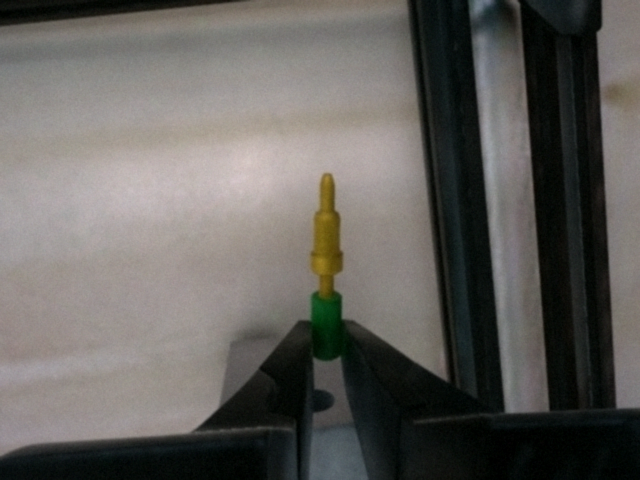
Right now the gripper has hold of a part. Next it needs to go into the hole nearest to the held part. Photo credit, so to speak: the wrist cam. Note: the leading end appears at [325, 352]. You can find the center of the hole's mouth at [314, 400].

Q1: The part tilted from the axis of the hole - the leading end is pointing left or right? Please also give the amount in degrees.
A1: 0.8 deg left

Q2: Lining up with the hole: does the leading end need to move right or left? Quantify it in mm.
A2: 4 mm left

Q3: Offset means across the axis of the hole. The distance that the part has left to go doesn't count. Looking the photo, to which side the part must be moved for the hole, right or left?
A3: Left

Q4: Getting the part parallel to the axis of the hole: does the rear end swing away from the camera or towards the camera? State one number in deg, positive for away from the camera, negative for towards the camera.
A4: 12.0

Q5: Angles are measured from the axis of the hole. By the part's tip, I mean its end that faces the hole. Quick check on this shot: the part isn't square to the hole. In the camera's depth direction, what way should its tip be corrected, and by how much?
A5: Toward the camera, 12.0°

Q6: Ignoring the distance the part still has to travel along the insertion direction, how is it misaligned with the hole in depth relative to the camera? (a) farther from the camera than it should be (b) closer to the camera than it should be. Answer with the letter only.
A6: b

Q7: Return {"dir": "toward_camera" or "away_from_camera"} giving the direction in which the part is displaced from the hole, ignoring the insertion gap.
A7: {"dir": "toward_camera"}
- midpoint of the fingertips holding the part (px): [325, 338]
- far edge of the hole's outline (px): [314, 389]
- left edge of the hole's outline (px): [293, 400]
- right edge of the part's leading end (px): [341, 352]
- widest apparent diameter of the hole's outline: 42 px
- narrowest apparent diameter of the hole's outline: 23 px
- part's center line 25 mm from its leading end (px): [326, 279]
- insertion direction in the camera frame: [0.01, 1.00, 0.09]
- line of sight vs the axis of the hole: 59.9 deg
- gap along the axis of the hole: 18 mm
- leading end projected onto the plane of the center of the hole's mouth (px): [326, 405]
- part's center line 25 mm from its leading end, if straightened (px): [324, 274]
